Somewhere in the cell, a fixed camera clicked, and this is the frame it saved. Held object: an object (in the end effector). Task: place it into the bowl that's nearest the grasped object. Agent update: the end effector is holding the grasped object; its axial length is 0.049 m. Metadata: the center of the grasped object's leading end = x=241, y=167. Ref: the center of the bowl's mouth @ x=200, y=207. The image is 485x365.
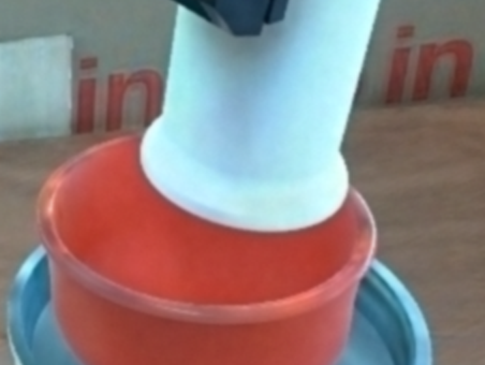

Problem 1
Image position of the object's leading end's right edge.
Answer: x=345, y=185
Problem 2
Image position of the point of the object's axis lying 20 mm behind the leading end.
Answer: x=265, y=49
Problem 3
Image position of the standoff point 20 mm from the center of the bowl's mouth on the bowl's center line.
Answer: x=205, y=82
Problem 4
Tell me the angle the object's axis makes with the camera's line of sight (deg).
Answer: 55.8°
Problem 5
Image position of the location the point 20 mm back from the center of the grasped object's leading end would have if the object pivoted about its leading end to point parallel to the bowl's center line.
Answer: x=249, y=43
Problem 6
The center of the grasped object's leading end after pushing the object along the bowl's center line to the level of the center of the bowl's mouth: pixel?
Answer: x=239, y=185
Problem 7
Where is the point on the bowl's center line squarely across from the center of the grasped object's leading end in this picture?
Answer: x=200, y=189
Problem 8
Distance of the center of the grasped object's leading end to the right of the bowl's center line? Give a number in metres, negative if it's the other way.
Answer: 0.0054
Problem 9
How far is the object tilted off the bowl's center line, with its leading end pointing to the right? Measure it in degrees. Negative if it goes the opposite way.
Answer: -6.2
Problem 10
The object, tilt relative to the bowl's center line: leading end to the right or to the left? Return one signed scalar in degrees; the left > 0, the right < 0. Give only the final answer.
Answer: 6.2
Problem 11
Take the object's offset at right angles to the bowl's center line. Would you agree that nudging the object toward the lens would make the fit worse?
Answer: No
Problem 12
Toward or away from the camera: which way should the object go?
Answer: Toward the camera
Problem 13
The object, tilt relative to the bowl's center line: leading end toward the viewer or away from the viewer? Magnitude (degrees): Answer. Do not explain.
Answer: away, 3.6°
